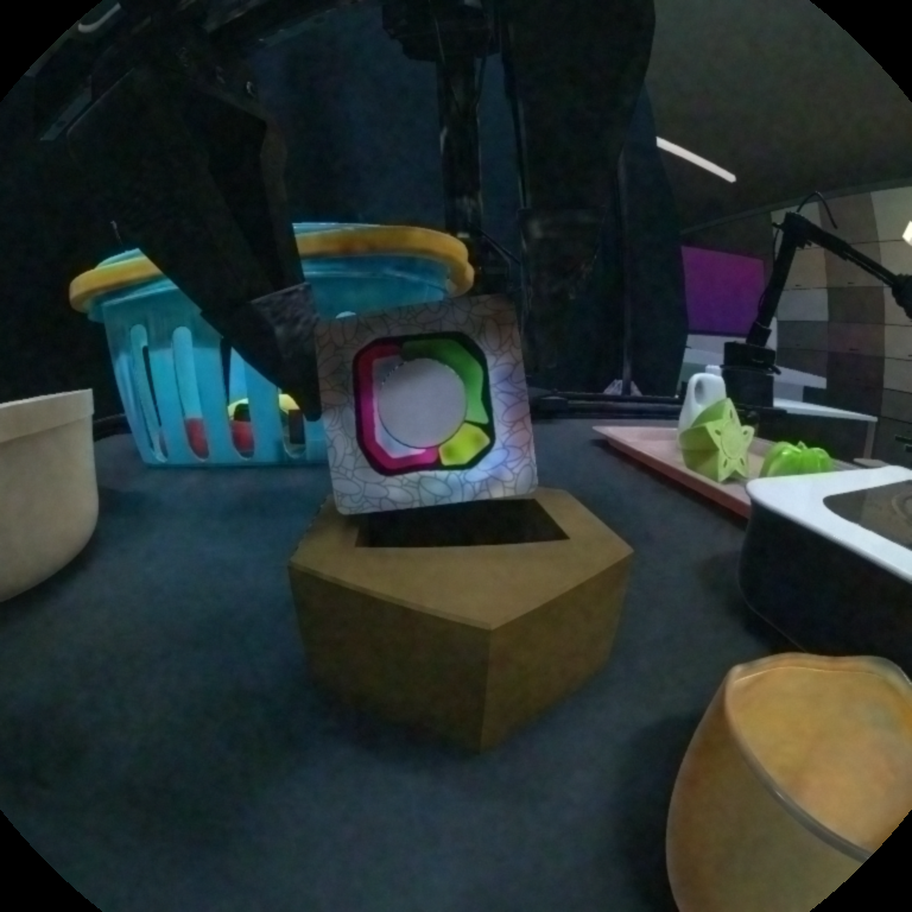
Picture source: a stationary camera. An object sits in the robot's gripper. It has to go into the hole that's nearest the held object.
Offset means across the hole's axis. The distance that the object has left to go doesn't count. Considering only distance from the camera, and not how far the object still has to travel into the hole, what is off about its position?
It is too far from the camera
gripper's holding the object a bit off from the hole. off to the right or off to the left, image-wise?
to the left
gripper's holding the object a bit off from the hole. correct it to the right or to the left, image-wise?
to the right
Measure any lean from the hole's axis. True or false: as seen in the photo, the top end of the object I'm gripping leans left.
True
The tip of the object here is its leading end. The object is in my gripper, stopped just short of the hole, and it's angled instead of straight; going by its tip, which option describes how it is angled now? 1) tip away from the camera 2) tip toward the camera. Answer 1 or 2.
2
